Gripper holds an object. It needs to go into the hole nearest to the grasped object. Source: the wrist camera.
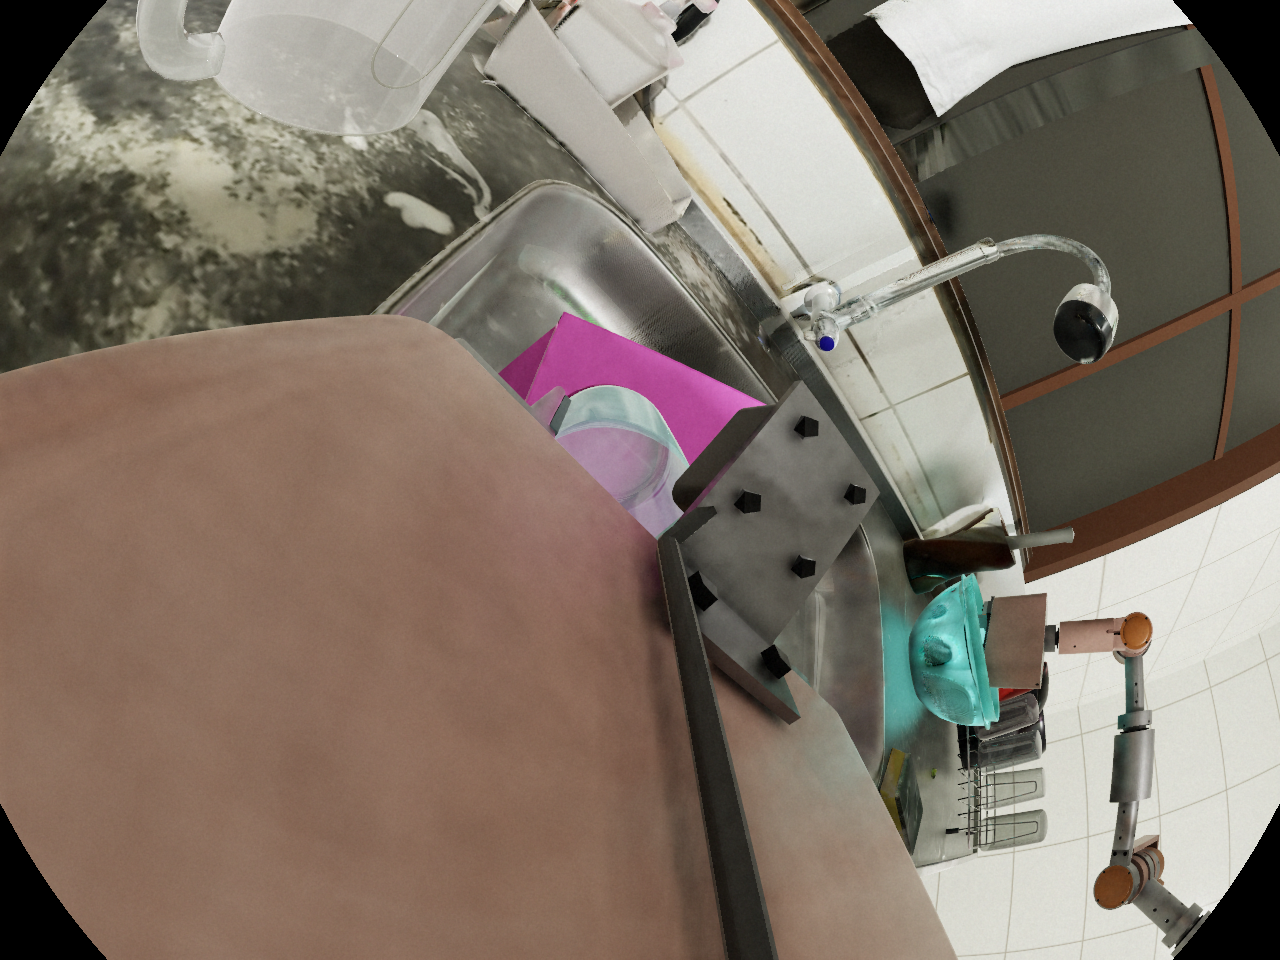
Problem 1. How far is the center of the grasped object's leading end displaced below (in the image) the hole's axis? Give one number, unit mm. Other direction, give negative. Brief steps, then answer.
Leading end at (607, 443), hole at (605, 450)
Gap along the axis ≈ 9.2 mm
Pushed straight in, it lands at (603, 443)
Its miss has a component of 7.2 px up in the image
Scale that way ≈ 2.29 px/mm
Offset = 7.2 / 2.29 = 3.1 mm
=> -3.1
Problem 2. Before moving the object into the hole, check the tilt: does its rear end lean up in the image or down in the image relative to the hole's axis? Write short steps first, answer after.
Leading end at (607, 443)
30 mm back along its center line: (606, 469)
If it were straight, that would be at (625, 447)
The difference has a component of 22.2 px down in the image
At about 2.77 px/mm, that's 22.2 / 2.77 = 8.0 mm
Its rear end leans asin(8.0 / 30) = 15° that way, so its leading end points up in the image
=> Down
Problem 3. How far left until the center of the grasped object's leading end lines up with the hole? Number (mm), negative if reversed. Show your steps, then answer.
Leading end at (607, 443), hole at (605, 450)
Gap along the axis ≈ 9.2 mm
Pushed straight in, it lands at (603, 443)
Its miss has a component of 2.3 px left
Scale that way ≈ 2.24 px/mm
Offset = 2.3 / 2.24 = 1.0 mm
=> -1.0
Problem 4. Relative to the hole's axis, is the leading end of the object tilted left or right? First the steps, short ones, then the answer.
Leading end at (607, 443)
30 mm back along its center line: (606, 469)
If it were straight, that would be at (625, 447)
The difference has a component of 17.3 px left
At about 2.71 px/mm, that's 17.3 / 2.71 = 6.4 mm
Its rear end leans asin(6.4 / 30) = 12° that way, so its leading end points right
=> Right
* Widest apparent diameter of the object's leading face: 118 px
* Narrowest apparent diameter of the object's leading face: 112 px
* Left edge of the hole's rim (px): (539, 451)
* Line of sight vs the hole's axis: 12°
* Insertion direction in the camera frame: [-0.27, -0.11, 0.96]
